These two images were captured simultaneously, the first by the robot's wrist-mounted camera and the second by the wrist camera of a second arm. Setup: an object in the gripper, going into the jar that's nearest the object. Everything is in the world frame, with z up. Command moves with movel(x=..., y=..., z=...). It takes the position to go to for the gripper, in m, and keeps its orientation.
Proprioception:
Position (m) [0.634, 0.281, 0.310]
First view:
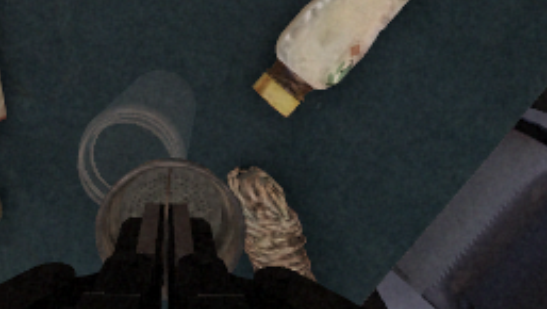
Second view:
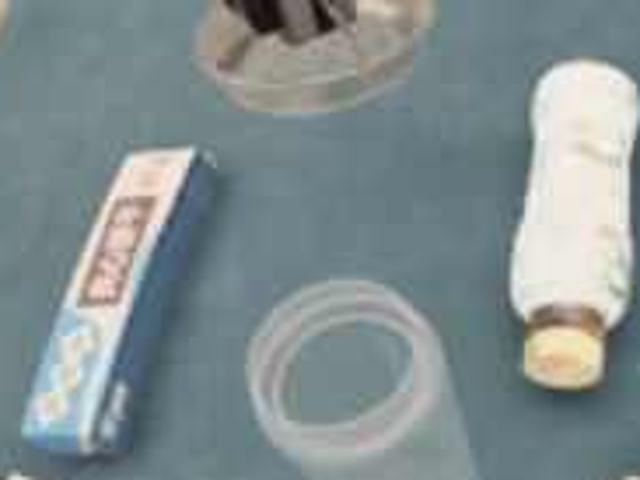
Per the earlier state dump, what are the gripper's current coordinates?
[0.634, 0.281, 0.310]
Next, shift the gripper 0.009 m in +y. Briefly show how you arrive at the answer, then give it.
Now at [0.634, 0.281, 0.310]
Move by [0.000, 0.009, 0.000]
x: 0.634 + 0.000 = 0.634
y: 0.281 + 0.009 = 0.290
z: 0.310 + 0.000 = 0.310
Answer: movel(x=0.634, y=0.290, z=0.310)
